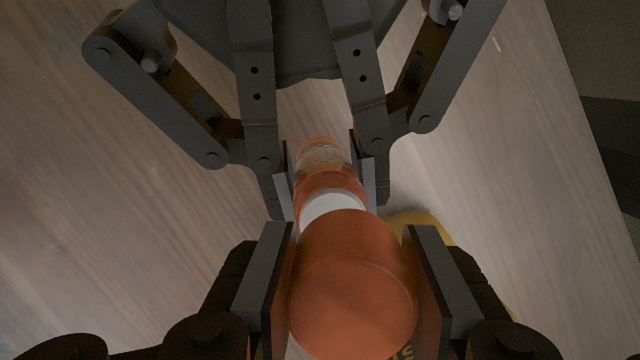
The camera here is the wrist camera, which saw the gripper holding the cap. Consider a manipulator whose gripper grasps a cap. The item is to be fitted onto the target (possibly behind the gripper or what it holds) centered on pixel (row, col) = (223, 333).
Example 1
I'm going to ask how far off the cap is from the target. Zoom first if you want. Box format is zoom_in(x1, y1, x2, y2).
zoom_in(210, 120, 450, 360)
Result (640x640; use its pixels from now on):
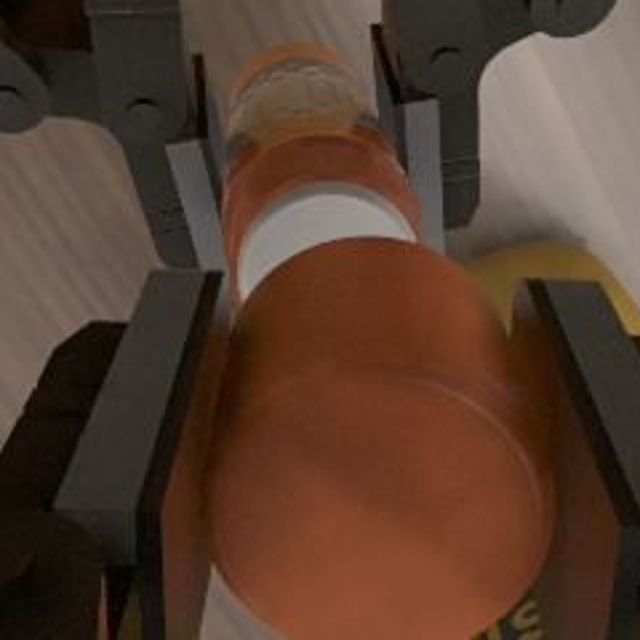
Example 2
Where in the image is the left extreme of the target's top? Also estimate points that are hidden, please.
(238, 293)
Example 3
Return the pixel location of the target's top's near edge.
(311, 188)
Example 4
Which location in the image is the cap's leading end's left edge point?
(229, 389)
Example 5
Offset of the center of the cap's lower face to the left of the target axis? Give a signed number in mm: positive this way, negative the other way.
-2
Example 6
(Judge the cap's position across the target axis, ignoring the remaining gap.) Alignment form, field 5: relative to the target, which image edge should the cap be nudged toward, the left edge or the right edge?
Left edge
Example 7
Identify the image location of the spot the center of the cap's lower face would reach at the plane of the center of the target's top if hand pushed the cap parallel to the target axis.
(344, 262)
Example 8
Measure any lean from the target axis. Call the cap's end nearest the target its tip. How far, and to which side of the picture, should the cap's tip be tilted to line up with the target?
4° to the left
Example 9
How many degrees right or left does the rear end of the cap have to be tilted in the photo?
4° right.
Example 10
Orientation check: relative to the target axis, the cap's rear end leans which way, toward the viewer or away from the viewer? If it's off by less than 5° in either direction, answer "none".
none
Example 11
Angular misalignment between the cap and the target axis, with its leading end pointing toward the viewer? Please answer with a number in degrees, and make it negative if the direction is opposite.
+1
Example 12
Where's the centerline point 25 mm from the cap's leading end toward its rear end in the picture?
(377, 525)
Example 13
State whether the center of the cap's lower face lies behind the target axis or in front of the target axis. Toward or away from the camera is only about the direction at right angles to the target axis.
in front
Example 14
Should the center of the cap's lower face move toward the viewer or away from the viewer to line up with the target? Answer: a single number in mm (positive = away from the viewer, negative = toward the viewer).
+1
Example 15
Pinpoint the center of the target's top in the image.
(329, 275)
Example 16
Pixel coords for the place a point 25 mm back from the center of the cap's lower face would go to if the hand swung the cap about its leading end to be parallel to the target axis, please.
(400, 516)
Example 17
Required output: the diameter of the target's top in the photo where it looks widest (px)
184 px
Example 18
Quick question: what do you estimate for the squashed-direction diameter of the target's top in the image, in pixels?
170 px
